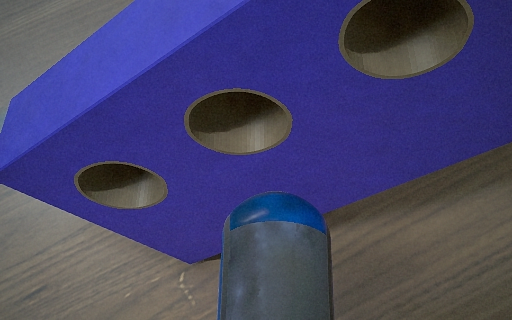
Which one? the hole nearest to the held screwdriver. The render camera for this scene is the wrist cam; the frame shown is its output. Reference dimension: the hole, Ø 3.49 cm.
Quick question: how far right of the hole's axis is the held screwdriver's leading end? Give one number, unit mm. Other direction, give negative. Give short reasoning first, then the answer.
Leading end at (275, 200), hole at (238, 124)
Gap along the axis ≈ 31.1 mm
Pushed straight in, it lands at (274, 123)
Its miss has a component of 36.3 px right
Scale that way ≈ 2.85 px/mm
Offset = 36.3 / 2.85 = 12.7 mm
Answer: 12.7

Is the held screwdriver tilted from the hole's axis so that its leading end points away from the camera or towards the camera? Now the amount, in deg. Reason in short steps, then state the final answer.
If it were straight, the held screwdriver would be seen about 60° from end-on
It's seen about 61° from end-on
Its rear end leans 61 - 60 = 1° away from the camera, so its leading end points towards the camera
Answer: Towards, 1°

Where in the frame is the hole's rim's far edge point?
(239, 152)

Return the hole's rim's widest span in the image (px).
99 px

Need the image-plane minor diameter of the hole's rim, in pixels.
61 px

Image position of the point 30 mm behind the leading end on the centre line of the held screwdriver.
(275, 289)

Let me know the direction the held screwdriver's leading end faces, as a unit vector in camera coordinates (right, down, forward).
[0.02, -0.83, 0.55]

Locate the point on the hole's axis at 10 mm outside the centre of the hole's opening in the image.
(237, 147)
